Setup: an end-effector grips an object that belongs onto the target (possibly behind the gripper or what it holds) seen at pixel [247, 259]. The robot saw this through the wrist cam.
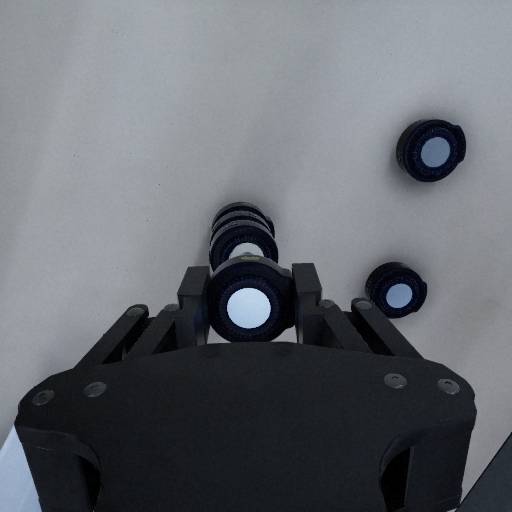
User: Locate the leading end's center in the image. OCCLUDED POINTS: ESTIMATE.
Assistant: [252, 294]

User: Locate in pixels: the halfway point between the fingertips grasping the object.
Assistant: [252, 292]

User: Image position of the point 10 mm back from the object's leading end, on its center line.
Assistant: [251, 305]

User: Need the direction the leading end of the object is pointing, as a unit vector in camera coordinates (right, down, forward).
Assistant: [0.01, -0.27, 0.96]

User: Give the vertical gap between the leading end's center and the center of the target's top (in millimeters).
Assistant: 35.3 mm

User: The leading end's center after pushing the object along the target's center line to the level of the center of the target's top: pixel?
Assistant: [245, 259]

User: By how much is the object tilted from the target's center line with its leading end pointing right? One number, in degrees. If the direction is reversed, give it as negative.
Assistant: 5

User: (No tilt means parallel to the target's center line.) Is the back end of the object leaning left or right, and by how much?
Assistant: Left, 5°

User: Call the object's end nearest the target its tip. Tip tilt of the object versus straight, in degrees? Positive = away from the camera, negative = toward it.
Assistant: +5°

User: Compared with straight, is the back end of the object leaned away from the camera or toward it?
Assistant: Toward the camera
